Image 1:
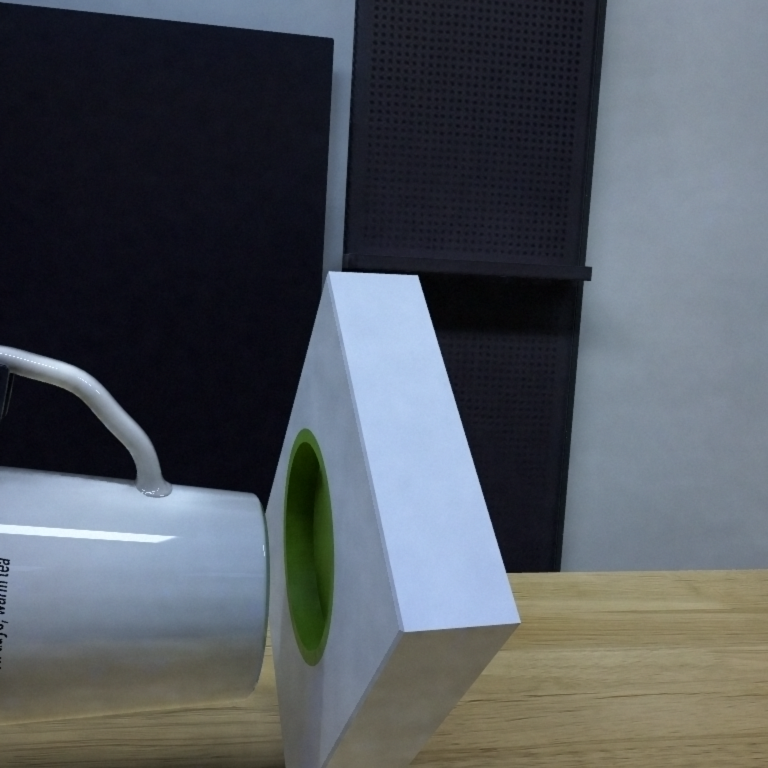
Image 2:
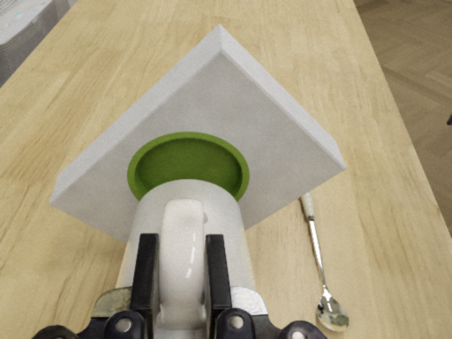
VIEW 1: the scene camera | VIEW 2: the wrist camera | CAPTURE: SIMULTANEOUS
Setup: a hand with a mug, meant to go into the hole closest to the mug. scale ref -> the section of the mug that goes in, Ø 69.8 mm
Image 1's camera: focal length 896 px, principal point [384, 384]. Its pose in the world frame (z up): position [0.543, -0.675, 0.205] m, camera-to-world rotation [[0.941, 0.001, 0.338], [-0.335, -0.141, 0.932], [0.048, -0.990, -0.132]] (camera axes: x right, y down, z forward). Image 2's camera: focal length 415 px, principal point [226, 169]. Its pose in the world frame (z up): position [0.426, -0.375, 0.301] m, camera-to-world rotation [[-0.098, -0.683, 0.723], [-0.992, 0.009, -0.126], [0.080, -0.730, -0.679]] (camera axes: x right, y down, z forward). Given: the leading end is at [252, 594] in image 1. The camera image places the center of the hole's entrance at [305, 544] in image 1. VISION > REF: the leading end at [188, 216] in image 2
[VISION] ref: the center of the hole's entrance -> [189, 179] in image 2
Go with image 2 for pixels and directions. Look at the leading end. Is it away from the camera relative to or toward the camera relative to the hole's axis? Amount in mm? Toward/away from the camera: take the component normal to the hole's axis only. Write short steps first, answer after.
Image 2: leading end at [188, 216], hole at [189, 179]
Image 1: leading end at [252, 594], hole at [305, 544]
Let g be the gap along the axis, d the offset away from image 2's camera, and s the offset to the right in image 2
s ≈ 0.2 mm
In image 2 it looks 24.4 mm out along the axis: 0.7 g + 0.71 d = 24.4
In image 1 it looks 15.7 mm across the axis (down is positive): 0.95 d + 0.31 s = 15.7
Solving: g = 18.2 mm, d = 16.5 mm
Answer: away, 16.5 mm
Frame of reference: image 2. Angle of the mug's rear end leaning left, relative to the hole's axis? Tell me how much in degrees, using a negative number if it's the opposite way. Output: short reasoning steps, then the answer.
Leading end at [188, 216]
50 mm back along its center line: [187, 280]
If it were straight, that would be at [188, 284]
The difference has a component of 1.0 px left
At about 1.77 px/mm, that's 1.0 / 1.77 = 0.6 mm
Its rear end leans asin(0.6 / 50) = 1° that way, so its leading end points right
Answer: +1
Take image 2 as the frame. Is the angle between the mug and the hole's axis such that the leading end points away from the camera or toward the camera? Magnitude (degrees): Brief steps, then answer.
If it were straight, the mug would be seen about 50° from end-on
It's seen about 46° from end-on
Its rear end leans 50 - 46 = 4° toward the camera, so its leading end points away from the camera
Answer: away, 4°
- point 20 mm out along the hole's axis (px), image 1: [247, 547]
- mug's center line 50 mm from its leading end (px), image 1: [98, 593]
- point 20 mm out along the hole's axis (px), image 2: [188, 202]
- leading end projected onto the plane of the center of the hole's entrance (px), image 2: [189, 196]
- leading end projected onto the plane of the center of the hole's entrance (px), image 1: [304, 590]
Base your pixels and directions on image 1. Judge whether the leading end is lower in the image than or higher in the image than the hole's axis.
lower
